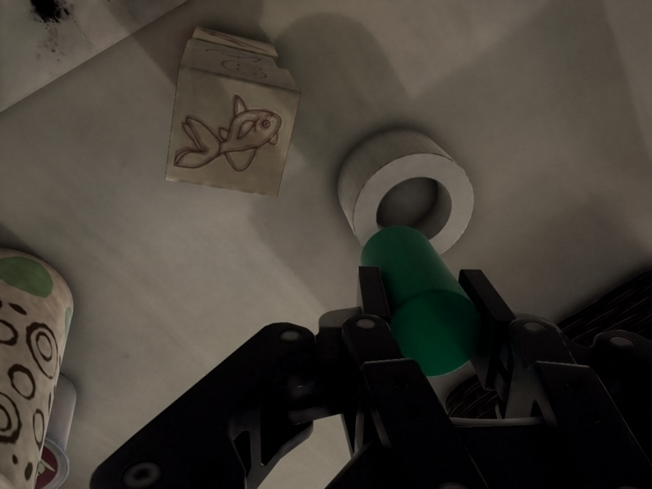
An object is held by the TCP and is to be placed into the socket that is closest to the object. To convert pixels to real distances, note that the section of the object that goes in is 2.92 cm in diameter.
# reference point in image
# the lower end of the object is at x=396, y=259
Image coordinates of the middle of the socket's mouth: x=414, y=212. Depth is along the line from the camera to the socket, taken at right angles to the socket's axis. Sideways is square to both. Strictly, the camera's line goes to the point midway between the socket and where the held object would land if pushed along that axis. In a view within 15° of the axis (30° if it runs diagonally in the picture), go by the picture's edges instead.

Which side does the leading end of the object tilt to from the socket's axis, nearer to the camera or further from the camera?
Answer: further
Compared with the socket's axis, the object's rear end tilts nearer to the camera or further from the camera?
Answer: nearer
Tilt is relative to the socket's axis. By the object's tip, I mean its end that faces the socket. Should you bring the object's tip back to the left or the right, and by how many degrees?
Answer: The left, 2°
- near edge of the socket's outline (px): x=396, y=183
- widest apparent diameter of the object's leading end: 74 px
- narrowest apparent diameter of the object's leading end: 65 px
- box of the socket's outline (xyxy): [376, 177, 451, 246]
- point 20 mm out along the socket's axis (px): x=430, y=235
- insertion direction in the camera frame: [-0.18, -0.49, 0.85]
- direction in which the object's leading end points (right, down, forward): [-0.03, -0.35, 0.94]
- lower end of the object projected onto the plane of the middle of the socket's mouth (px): x=382, y=233
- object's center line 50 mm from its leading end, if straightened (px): x=443, y=341
